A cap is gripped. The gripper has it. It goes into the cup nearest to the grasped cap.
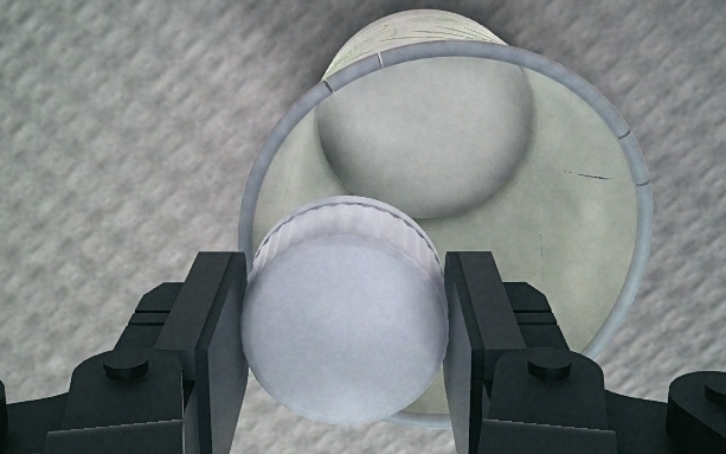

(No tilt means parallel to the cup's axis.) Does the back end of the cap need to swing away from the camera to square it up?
Yes
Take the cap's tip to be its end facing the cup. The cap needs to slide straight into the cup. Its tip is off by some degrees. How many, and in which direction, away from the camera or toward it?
5 degrees, away from the camera.
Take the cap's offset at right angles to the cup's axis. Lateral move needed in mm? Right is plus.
17.7 mm
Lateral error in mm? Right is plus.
-17.7 mm
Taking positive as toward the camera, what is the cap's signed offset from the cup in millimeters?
-0.7 mm
